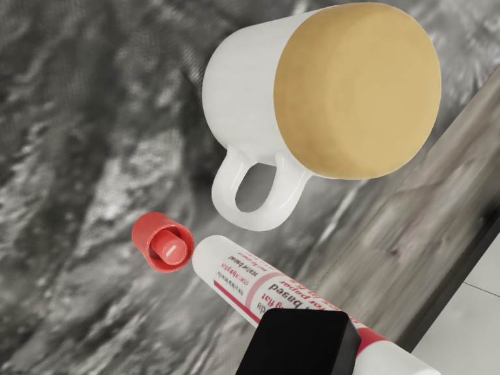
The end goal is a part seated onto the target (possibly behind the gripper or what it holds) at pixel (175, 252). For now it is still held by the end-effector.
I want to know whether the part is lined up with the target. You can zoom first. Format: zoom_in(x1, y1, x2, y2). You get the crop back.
zoom_in(120, 180, 280, 340)
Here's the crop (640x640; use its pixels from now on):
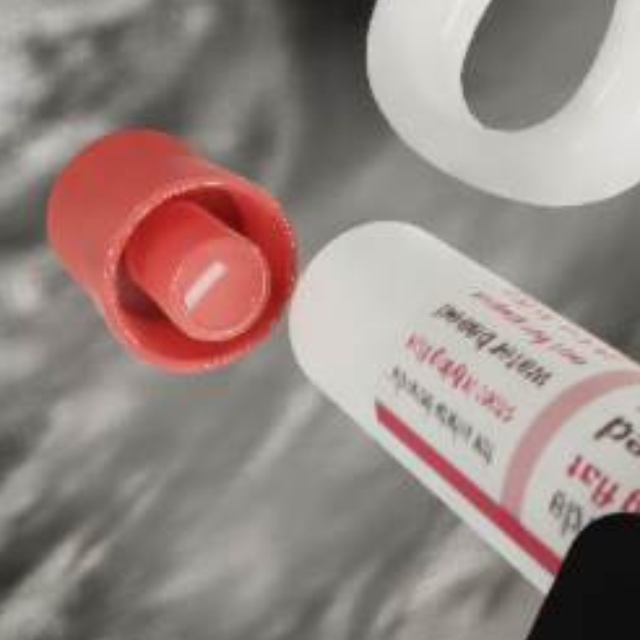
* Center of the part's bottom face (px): [372, 308]
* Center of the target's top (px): [221, 290]
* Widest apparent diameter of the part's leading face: 188 px
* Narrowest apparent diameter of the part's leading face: 157 px
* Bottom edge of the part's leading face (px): [373, 394]
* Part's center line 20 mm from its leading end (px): [474, 385]
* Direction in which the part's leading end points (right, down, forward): [-0.49, -0.18, 0.85]
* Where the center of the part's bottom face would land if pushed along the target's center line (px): [363, 301]

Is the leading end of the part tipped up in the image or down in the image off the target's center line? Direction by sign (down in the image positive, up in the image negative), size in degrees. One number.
0

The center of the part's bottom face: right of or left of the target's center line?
Right

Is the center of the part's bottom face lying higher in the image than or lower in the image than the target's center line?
Lower
